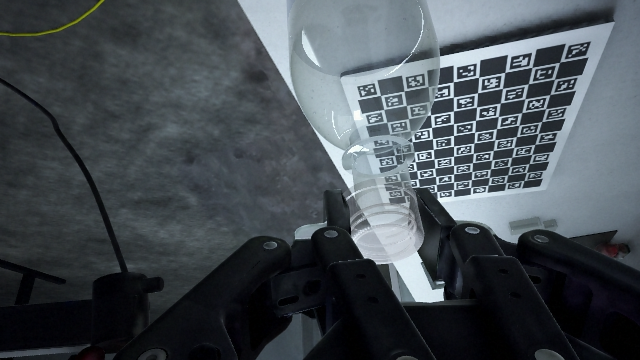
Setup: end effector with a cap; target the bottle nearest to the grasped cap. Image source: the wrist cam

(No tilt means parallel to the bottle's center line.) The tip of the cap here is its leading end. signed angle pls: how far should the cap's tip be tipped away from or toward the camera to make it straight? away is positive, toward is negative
-10.7°
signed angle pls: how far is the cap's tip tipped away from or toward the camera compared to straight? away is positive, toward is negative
+10.7°
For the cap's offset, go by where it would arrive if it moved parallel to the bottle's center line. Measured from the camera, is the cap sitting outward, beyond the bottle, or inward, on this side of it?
Inward
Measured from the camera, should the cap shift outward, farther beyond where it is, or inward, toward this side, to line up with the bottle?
Outward
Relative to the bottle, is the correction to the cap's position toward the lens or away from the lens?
Away from the lens
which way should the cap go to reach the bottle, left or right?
right
